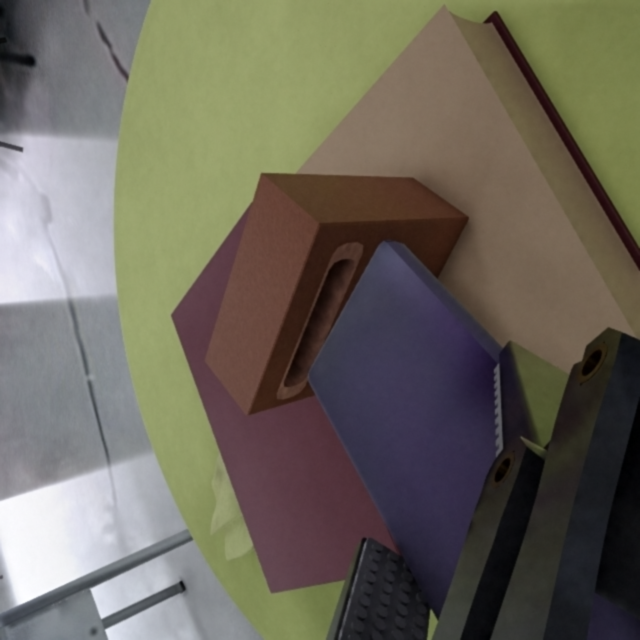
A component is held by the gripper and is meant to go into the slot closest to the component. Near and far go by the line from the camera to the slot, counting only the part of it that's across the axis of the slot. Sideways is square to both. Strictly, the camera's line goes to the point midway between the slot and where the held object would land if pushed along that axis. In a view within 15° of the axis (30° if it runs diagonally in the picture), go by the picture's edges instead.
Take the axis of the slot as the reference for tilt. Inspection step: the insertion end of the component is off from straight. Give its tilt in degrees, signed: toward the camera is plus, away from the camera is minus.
-15°
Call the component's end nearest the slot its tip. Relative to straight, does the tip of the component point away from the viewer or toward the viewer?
away
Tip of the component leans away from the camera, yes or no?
Yes
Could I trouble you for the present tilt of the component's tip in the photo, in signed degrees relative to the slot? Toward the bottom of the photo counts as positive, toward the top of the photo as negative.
-8°
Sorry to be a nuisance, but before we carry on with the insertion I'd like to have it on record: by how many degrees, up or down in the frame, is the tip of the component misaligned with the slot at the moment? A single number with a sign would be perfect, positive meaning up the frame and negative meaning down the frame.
+8°
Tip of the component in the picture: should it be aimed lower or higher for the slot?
lower
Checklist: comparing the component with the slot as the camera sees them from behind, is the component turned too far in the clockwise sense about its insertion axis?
Yes
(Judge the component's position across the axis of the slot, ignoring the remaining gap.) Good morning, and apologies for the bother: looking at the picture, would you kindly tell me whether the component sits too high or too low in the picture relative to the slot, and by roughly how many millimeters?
Too high, by 13 mm
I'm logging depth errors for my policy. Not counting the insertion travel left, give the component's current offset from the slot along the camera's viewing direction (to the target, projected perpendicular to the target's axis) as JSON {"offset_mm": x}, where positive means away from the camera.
{"offset_mm": -15}
